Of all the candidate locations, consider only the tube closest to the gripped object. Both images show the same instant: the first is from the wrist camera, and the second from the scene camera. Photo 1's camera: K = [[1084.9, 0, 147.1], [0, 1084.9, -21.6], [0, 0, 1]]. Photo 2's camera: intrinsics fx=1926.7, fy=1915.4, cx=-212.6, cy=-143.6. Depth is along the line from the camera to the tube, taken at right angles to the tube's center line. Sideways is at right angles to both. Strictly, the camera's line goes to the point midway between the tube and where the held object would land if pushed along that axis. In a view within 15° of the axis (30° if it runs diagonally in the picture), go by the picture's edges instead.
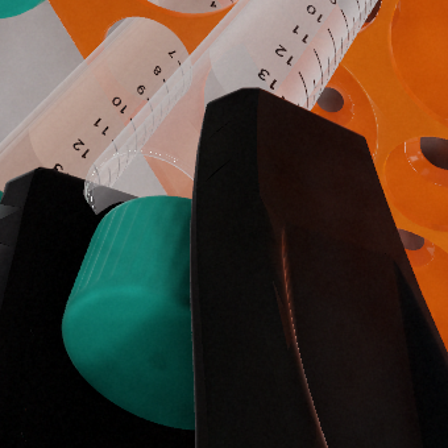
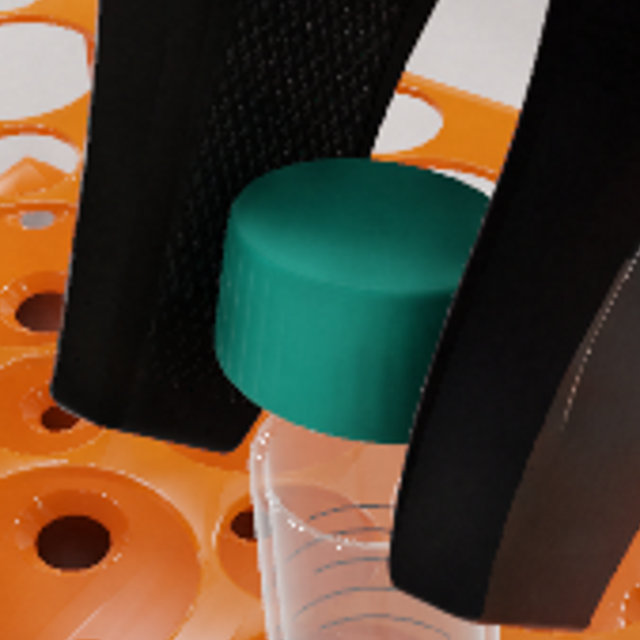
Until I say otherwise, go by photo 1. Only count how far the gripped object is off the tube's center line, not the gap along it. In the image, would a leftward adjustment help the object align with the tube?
Yes

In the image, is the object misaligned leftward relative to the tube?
No

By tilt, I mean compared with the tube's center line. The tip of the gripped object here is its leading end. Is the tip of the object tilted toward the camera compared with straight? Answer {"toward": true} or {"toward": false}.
{"toward": true}

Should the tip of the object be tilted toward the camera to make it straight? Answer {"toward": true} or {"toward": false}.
{"toward": false}

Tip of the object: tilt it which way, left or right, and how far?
9° to the right

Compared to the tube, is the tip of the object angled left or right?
Left.

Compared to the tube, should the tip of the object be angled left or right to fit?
Right.
